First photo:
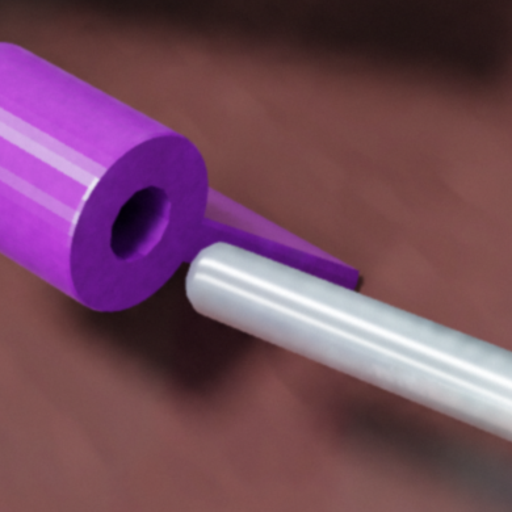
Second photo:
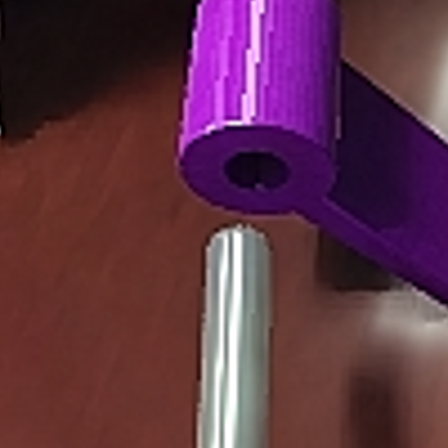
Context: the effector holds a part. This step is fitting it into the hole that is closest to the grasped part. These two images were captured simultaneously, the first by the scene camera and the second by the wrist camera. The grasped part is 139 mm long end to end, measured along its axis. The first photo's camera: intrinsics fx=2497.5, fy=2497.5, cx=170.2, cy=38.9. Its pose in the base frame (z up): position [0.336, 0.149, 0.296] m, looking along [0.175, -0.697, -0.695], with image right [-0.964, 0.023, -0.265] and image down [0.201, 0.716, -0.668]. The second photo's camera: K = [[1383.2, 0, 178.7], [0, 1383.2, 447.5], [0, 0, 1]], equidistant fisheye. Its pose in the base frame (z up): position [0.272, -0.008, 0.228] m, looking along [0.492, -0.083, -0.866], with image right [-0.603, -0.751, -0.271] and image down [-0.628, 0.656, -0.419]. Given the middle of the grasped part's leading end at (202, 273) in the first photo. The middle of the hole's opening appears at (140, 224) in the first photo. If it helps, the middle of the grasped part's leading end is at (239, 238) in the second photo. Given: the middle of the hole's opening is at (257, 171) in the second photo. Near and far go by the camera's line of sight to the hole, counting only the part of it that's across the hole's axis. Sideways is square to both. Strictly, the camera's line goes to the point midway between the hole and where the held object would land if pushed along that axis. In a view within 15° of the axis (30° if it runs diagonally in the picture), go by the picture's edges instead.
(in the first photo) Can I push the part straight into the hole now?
Not yet. Tilt the part's tail end 7° toward the bottom of the picture and 4° away from the viewer, pivoting on its leading end. Shift the part 1 mm toward the top of the picture and 1 mm away from the viewer. Then guide it straight in.
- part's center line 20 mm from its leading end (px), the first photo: (319, 320)
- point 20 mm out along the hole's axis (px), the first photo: (248, 287)
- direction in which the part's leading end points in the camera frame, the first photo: [-0.72, -0.23, 0.66]
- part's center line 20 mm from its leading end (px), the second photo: (236, 339)
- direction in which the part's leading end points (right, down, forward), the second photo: [0.05, -0.85, 0.53]
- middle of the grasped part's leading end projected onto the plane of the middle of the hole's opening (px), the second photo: (245, 170)
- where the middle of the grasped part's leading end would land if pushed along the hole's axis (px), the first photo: (130, 231)
